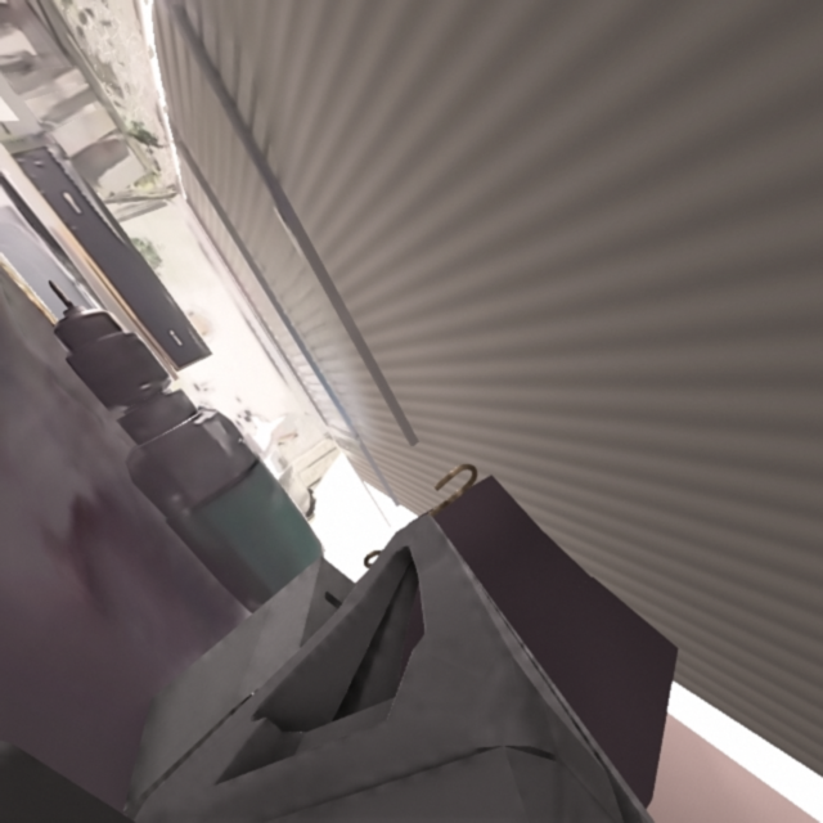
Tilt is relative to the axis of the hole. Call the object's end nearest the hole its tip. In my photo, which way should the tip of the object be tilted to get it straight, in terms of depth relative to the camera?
Away from the camera

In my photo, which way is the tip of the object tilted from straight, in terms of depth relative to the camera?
Toward the camera

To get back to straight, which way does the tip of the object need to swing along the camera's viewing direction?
Away from the camera

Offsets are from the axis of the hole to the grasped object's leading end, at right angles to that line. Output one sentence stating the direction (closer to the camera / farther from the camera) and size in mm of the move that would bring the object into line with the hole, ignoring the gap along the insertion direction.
Move it 3 mm closer to the camera.

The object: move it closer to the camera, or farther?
Closer

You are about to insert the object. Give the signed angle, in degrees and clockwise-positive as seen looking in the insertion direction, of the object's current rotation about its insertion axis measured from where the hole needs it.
-23°

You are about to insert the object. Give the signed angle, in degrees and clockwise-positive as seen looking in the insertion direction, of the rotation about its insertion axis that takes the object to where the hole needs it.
+23°

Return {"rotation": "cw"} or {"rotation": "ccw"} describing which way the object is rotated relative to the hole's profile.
{"rotation": "ccw"}

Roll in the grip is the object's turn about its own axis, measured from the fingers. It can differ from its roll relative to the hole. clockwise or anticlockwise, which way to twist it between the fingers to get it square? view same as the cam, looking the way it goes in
clockwise

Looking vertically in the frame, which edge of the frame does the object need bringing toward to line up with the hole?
The bottom edge

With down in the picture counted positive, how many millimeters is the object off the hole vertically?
-3 mm
